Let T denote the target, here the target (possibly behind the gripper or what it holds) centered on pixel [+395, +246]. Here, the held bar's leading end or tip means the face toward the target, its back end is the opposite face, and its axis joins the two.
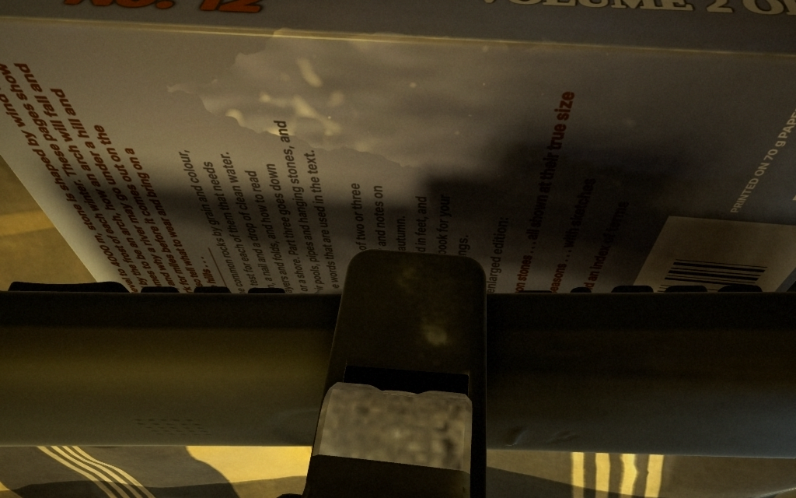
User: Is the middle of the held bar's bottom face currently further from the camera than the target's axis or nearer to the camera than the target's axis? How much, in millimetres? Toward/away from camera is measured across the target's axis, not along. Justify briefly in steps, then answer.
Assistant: Leading end at (374, 322), target at (395, 246)
Gap along the axis ≈ 21.3 mm
Pushed straight on, it lands at (389, 240)
Its miss has a component of 5.4 px nearer to the camera
Scale that way ≈ 2.73 px/mm
Offset = 5.4 / 2.73 = 2.0 mm
Answer: 2.0 mm nearer

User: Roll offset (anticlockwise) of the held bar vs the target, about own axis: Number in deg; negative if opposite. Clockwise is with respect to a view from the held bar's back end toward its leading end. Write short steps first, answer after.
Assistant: Across its leading end, its midline runs from (10, 321) to (760, 322)
Matched to the target, that would run from (9, 321) to (760, 323)
So it's rolled about 0°
Answer: 0

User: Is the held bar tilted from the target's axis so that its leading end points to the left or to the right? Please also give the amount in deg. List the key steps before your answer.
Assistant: Leading end at (374, 322)
10 mm back along its center line: (372, 370)
If it were straight, that would be at (366, 367)
The difference has a component of 6.5 px to the right
At about 5.21 px/mm, that's 6.5 / 5.21 = 1.2 mm
Its back end leans asin(1.2 / 10) = 7° that way, so its leading end points to the left
Answer: 7 deg left

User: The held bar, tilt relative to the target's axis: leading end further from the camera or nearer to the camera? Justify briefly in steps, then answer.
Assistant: If it were straight, the held bar would be seen about 60° from end-on
It's seen about 66° from end-on
Its back end leans 66 - 60 = 6° further from the camera, so its leading end points nearer to the camera
Answer: nearer
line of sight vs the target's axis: 52 deg
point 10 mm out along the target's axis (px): (389, 282)
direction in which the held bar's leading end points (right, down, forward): [0.02, -0.85, 0.52]
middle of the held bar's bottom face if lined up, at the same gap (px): (381, 328)
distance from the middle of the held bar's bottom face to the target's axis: 2.6 mm
